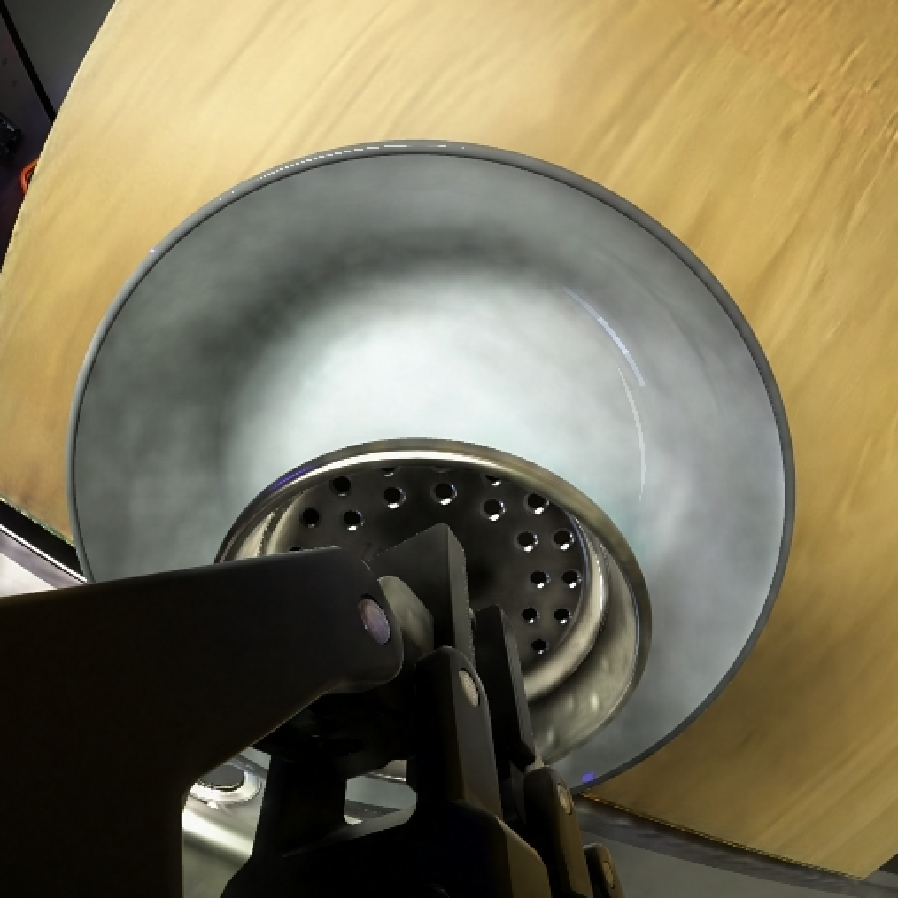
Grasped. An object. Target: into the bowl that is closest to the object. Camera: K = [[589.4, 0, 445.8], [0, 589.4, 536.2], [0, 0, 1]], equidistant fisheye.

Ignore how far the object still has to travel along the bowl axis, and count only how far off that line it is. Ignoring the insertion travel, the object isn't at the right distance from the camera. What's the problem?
It's too close to the camera.
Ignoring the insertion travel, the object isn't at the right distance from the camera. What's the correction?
Move it farther from the camera.
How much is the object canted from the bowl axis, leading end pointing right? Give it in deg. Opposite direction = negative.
-1
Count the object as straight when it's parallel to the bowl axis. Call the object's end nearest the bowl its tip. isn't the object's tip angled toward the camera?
yes
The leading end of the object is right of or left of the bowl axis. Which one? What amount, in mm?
Right, 4.4 mm
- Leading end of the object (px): (432, 583)
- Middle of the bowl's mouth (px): (412, 575)
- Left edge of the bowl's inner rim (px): (72, 519)
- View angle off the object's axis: 37°
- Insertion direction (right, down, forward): [0.04, -0.45, 0.89]
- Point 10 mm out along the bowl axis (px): (408, 600)
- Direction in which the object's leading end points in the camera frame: [0.04, -0.53, 0.85]
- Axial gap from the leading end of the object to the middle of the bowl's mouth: 5.1 mm
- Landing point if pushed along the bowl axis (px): (433, 571)
